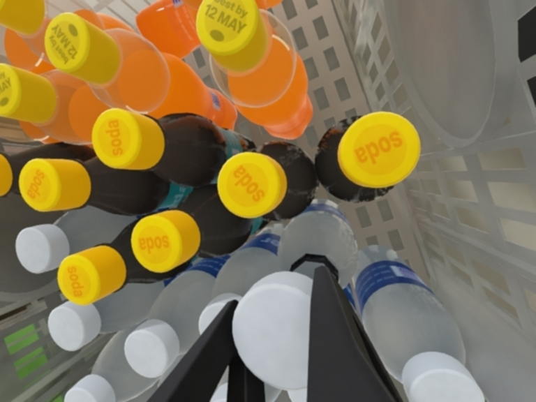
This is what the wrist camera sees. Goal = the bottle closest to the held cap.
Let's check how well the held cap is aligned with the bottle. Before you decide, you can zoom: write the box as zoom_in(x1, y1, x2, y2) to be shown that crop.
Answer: zoom_in(140, 140, 390, 390)
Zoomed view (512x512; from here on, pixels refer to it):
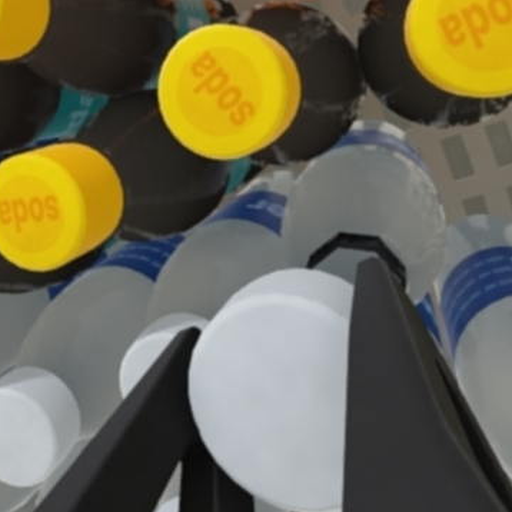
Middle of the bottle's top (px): (353, 292)
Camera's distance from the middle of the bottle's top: 12.9 cm
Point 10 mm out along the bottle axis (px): (351, 311)
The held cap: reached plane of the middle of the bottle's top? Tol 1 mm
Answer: No
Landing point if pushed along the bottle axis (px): (333, 261)
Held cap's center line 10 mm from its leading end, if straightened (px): (297, 405)
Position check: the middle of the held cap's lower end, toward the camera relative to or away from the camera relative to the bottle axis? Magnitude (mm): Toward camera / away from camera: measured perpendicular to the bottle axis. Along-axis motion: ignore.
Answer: Toward, 6.3 mm
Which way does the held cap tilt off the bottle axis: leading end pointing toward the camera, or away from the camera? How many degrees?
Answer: Away, 3°
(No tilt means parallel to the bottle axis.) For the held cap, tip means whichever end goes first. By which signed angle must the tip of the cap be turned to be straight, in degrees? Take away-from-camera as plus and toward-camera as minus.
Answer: -3°
